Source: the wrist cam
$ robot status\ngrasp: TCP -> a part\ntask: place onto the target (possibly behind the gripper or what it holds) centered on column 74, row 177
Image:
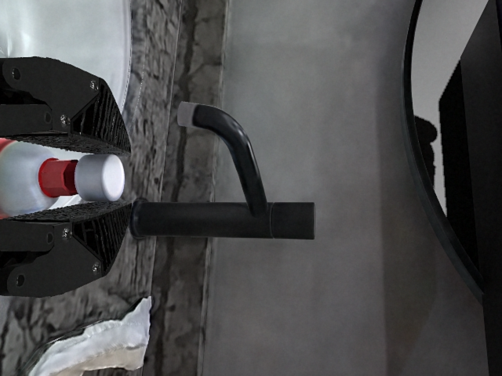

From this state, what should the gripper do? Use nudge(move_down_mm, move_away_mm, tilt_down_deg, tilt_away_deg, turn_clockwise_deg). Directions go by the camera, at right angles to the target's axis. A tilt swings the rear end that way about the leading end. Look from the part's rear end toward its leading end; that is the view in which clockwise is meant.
nudge(-0.4, -3.7, -1, -9, 0)

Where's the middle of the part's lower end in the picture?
[86, 178]

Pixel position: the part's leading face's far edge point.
[98, 177]

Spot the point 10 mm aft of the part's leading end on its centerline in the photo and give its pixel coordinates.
[106, 177]

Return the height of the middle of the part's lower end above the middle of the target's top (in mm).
3.9 mm

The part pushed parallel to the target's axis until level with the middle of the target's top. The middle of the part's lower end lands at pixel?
[79, 178]
